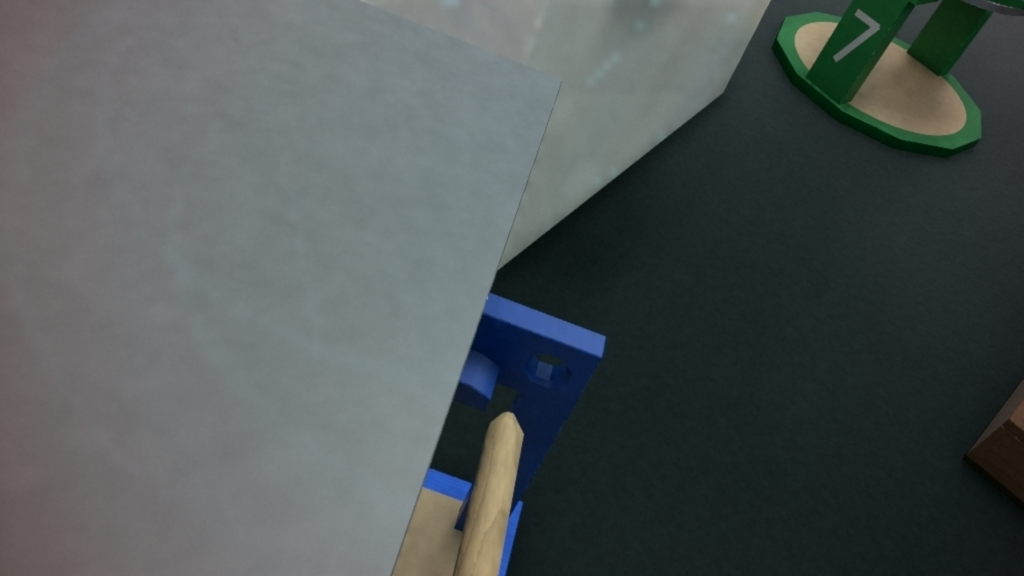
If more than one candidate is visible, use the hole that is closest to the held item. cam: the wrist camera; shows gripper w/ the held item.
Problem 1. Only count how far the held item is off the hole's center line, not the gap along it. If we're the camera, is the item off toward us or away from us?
toward us

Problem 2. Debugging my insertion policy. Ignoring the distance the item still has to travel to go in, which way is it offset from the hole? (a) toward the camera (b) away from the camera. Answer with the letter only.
a

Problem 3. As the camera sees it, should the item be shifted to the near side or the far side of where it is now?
the far side

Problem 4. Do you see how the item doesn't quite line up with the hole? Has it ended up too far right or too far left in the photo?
It's ended up too far left.

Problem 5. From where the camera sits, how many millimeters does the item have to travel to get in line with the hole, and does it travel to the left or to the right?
6.2 mm, to the right

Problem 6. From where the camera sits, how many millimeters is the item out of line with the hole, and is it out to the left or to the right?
6.2 mm, to the left

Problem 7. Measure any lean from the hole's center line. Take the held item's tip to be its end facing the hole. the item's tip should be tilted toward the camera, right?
yes

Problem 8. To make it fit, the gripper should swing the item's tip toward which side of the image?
Right
